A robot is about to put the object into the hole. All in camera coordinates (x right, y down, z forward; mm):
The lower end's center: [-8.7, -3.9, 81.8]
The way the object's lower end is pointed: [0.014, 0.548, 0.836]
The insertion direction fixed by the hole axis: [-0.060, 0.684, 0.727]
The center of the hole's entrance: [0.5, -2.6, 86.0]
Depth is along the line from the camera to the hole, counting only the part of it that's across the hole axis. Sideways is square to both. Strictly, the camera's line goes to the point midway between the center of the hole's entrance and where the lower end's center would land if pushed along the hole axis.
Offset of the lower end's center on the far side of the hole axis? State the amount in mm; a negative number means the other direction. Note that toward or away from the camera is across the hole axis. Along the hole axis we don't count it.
-2
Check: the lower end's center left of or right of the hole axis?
Left
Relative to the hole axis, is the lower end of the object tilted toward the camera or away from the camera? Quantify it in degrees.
Away, 10.0°
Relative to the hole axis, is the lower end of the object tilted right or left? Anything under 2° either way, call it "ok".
Right
